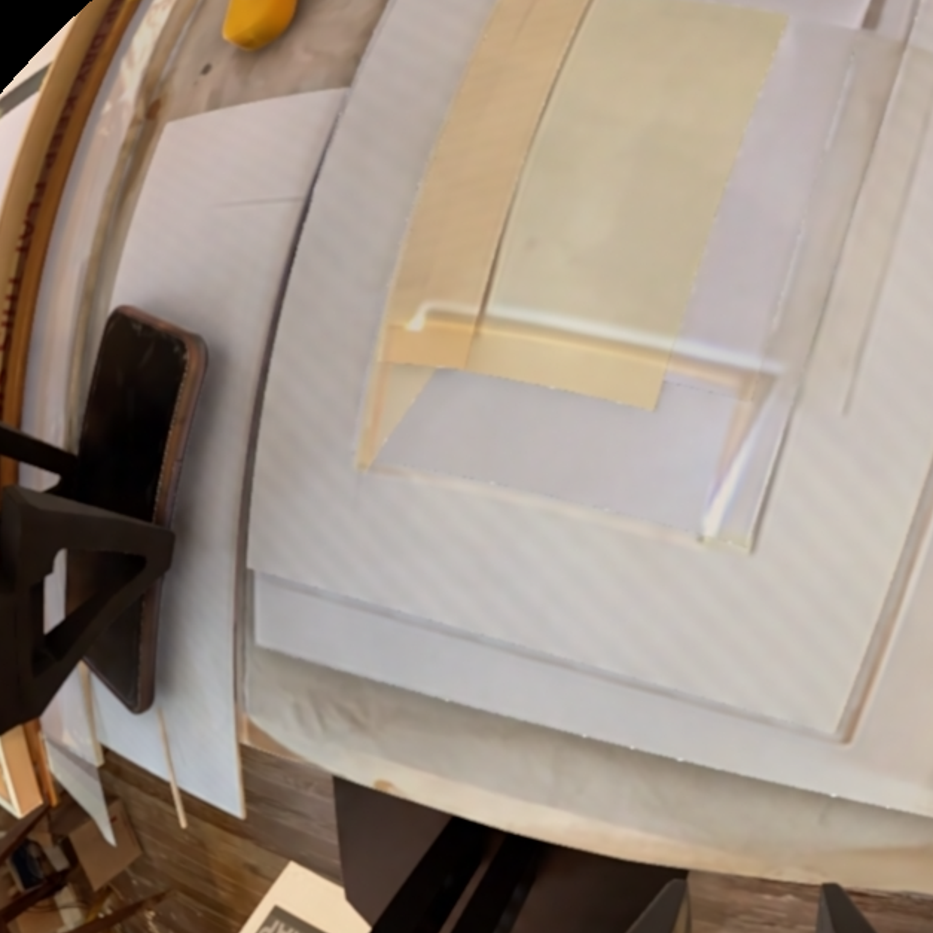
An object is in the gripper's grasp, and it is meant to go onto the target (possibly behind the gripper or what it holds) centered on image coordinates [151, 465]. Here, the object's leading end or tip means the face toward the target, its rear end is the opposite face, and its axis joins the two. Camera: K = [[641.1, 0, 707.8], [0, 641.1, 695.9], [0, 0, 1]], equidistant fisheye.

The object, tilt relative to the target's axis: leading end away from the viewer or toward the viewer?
Toward
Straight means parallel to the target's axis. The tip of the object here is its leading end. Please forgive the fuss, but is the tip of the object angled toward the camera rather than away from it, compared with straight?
Yes
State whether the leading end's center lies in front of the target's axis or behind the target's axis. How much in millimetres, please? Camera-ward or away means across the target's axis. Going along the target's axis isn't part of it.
14.6 mm behind
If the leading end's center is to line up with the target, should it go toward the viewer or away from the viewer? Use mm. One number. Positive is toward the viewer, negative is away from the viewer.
+14.6
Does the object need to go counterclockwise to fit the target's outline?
Yes
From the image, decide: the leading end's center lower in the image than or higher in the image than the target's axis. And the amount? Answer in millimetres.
16.0 mm lower
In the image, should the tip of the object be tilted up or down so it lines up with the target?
up
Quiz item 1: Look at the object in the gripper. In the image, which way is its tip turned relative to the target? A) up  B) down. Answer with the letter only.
B
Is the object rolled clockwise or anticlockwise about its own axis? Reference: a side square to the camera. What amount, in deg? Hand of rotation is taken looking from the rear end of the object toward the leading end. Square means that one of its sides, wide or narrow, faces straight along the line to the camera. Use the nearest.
26 degrees clockwise
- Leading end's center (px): [125, 512]
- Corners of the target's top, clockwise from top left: [159, 122], [353, 86], [244, 825], [98, 741]
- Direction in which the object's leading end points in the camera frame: [0.15, -0.33, 0.93]
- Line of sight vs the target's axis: 52 degrees
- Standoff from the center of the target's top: 4.9 mm
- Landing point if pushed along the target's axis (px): [134, 510]
